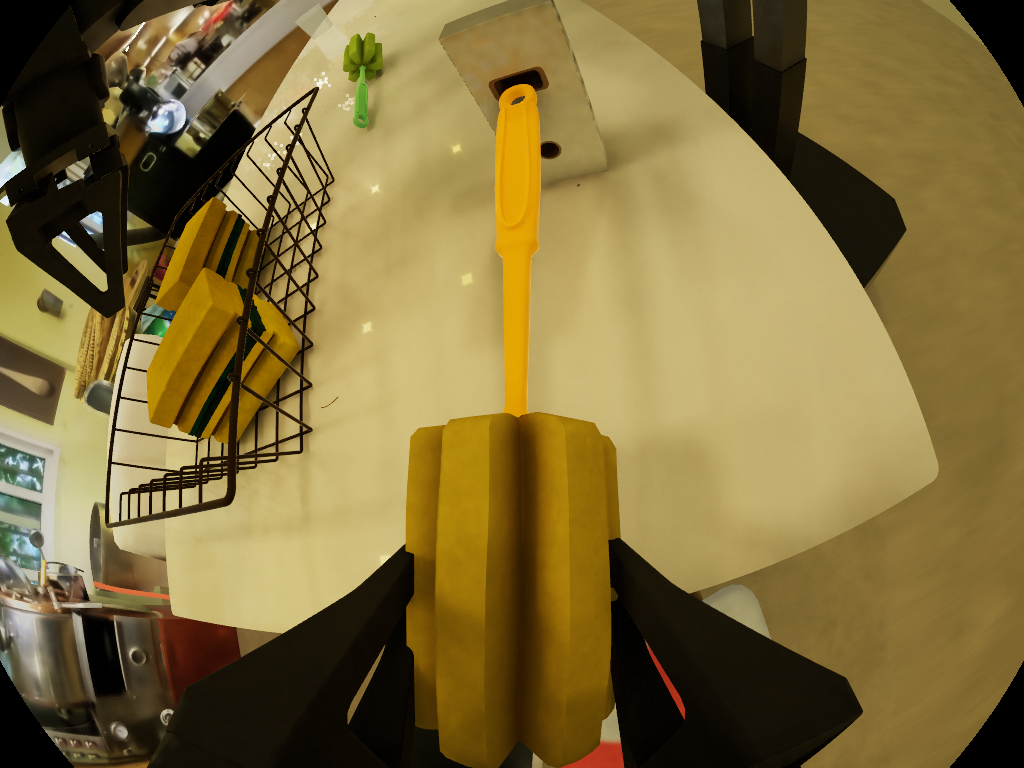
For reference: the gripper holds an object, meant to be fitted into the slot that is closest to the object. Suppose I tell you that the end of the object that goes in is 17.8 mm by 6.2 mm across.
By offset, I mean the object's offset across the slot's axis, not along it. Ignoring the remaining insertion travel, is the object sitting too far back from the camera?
Yes.
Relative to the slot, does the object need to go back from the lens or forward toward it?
Forward toward the lens, 2.0 mm.
